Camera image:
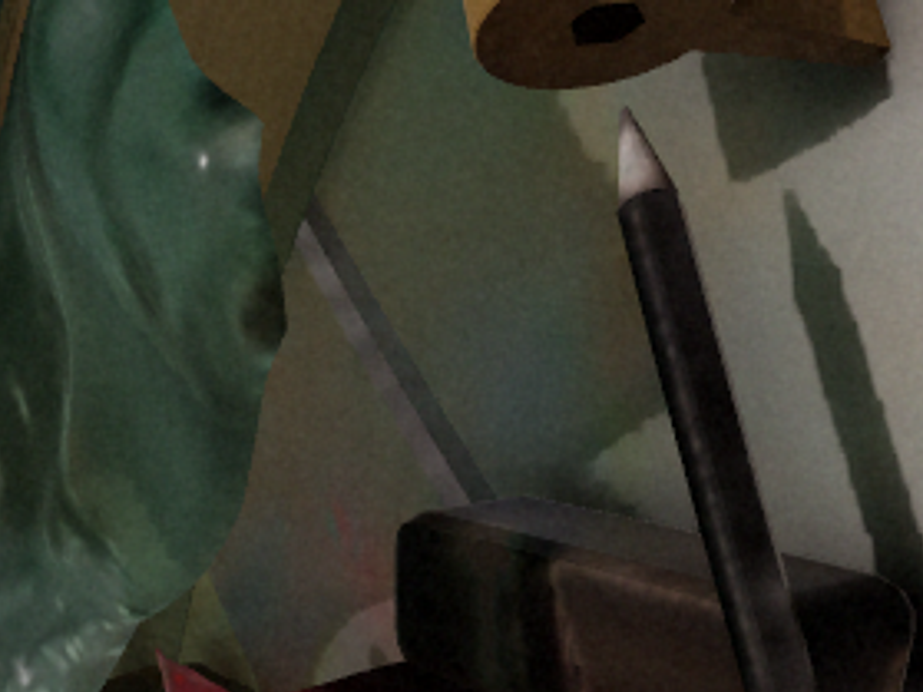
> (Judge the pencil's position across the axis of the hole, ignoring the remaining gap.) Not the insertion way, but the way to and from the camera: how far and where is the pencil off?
9 mm too far from the camera

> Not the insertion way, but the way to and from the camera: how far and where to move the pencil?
9 mm closer to the camera

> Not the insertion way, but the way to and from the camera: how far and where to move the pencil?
9 mm closer to the camera

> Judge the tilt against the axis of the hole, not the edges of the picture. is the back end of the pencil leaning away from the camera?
no

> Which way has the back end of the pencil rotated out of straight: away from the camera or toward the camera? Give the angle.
Toward the camera, 4°
